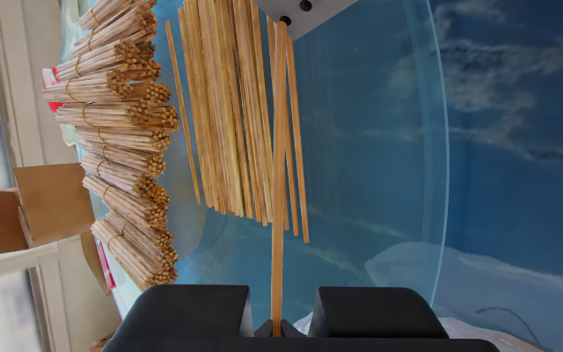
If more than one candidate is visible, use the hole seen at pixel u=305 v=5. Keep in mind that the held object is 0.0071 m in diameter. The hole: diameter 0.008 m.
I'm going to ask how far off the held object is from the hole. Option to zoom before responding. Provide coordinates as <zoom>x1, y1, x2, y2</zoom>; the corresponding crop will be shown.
<zoom>240, 0, 340, 100</zoom>
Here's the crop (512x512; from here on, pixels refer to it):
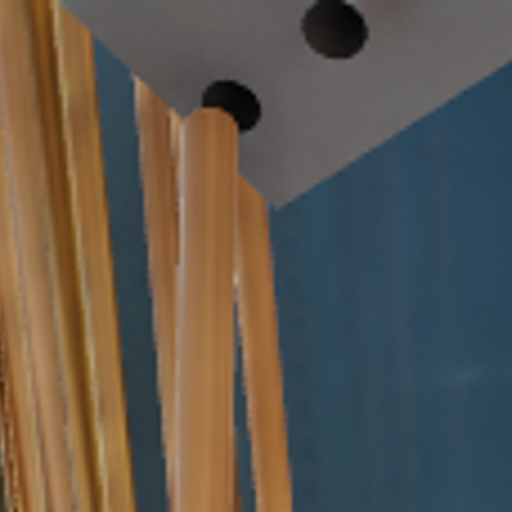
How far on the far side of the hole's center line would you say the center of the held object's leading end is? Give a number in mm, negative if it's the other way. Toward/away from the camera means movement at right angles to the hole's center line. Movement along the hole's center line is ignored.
11.2
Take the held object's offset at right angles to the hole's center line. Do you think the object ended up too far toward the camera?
No
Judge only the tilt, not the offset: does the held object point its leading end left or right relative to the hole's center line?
left
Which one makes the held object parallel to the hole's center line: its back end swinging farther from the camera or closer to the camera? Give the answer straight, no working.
closer
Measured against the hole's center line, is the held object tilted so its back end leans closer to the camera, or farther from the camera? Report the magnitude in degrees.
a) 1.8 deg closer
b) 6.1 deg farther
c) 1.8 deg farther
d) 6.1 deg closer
b
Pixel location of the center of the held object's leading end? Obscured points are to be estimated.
(209, 125)
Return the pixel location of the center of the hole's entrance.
(334, 30)
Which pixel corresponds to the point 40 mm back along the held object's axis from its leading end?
(204, 424)
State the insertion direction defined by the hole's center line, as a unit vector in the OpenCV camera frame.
[0.23, -0.93, 0.28]
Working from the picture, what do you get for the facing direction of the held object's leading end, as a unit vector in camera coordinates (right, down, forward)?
[0.02, -0.99, 0.14]
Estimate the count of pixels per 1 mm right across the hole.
8.3
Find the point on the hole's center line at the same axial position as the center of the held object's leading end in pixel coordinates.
(319, 85)
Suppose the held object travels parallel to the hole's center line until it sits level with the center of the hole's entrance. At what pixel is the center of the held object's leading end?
(226, 72)
